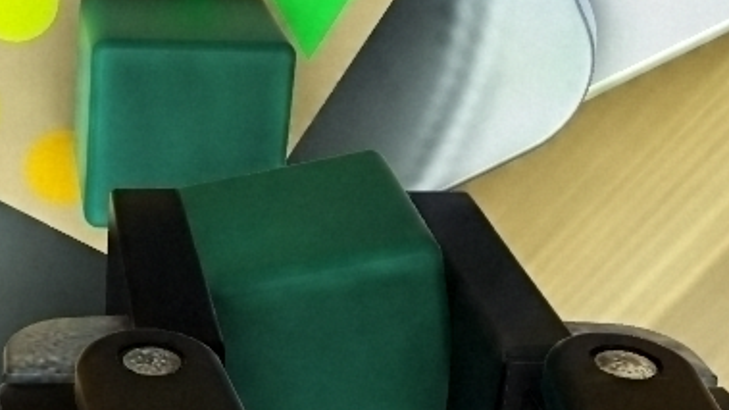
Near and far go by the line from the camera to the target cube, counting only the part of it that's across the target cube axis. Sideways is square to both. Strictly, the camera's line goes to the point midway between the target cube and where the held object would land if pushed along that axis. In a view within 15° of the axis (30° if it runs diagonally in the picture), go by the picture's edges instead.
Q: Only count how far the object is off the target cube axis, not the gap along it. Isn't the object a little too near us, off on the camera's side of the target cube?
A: No
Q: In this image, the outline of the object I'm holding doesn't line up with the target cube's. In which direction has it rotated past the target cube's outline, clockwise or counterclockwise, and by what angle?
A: Counterclockwise, 14°.
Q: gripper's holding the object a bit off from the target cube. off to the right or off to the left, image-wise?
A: to the right
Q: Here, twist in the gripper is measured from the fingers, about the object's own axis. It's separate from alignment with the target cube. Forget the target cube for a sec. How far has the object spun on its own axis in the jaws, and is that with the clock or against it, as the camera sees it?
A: 13 degrees against the clock
